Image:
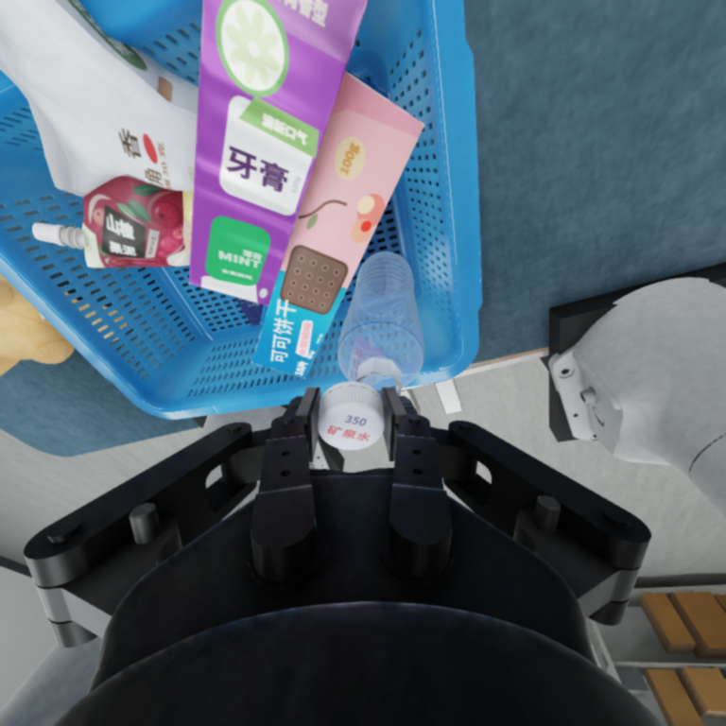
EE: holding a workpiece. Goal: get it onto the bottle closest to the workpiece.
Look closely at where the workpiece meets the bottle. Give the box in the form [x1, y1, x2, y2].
[270, 280, 440, 450]
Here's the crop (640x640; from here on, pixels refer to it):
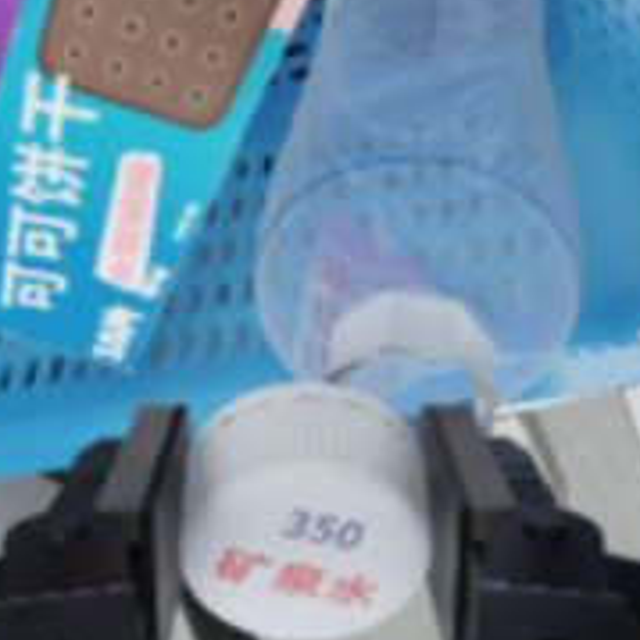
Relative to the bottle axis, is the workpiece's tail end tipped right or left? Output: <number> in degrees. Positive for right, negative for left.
7
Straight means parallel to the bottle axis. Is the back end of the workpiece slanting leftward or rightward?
It slants rightward.
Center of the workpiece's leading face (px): [305, 472]
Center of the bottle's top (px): [407, 415]
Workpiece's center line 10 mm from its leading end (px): [306, 524]
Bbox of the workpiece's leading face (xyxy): [187, 381, 422, 553]
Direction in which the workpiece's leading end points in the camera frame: [-0.04, -0.57, 0.82]
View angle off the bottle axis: 42°
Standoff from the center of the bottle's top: 13 mm
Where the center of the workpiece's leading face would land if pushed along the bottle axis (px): [315, 410]
